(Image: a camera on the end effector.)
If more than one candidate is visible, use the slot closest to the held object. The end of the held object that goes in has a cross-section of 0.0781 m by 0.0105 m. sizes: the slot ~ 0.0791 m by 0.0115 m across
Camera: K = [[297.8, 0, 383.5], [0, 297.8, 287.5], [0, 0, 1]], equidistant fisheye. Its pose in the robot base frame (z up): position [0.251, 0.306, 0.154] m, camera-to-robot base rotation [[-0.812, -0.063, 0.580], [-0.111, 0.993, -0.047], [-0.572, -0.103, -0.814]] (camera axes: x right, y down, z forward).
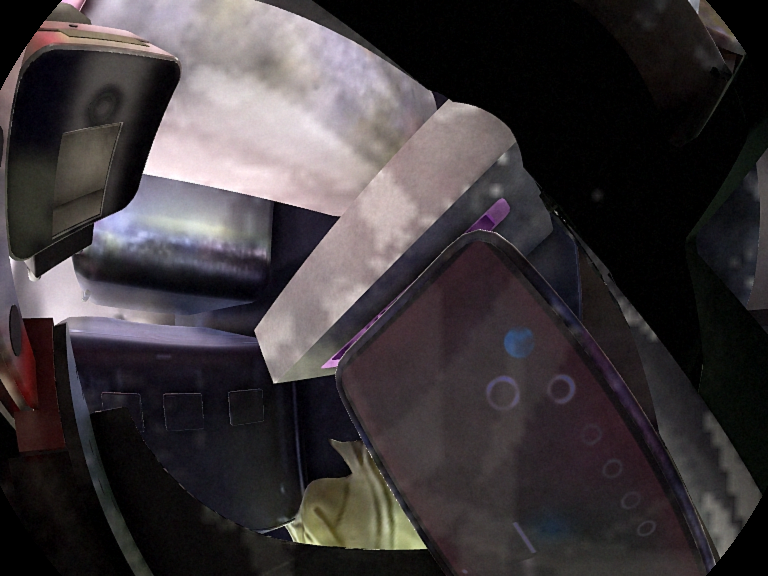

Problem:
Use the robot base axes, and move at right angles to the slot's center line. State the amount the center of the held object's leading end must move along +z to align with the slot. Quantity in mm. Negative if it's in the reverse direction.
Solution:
-5.3

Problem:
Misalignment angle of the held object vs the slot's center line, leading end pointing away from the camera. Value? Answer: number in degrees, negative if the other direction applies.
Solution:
+4

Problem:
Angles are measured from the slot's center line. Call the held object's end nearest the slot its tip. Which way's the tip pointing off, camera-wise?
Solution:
Away from the camera.

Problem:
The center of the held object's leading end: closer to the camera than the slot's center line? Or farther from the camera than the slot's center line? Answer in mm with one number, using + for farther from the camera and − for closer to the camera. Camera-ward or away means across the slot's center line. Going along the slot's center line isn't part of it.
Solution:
-4.3

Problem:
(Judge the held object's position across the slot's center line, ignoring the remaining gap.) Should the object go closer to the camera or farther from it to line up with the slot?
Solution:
Farther

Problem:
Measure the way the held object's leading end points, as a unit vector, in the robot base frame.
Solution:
[0.72, -0.70, -0.05]

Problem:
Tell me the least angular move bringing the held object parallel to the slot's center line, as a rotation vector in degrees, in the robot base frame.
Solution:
[-2, -2, -2]

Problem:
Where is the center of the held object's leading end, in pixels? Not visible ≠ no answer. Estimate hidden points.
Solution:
[398, 304]

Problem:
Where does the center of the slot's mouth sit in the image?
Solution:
[407, 298]

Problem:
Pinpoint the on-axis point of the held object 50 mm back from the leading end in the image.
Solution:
[485, 436]

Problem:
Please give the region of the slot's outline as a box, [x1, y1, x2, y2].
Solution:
[329, 212, 497, 360]

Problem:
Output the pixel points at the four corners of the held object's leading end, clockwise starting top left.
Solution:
[462, 227], [474, 236], [352, 358], [334, 360]

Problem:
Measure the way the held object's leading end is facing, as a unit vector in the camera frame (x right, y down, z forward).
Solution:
[-0.47, -0.73, 0.49]

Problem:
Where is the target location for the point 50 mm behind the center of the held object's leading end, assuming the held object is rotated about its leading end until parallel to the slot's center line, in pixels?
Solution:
[483, 436]

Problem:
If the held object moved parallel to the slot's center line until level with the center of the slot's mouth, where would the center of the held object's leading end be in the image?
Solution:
[396, 300]
